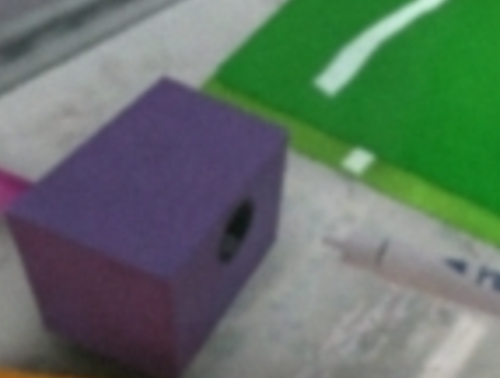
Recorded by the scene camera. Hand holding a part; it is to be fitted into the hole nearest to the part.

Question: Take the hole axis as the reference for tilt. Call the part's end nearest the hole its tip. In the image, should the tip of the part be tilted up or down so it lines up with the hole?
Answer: up
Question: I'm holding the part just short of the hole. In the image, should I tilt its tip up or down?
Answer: Up
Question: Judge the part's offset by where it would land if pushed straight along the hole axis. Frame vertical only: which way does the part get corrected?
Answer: Toward the bottom
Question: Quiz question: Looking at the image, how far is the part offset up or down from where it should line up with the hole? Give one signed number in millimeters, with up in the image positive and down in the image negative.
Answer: +5.8 mm
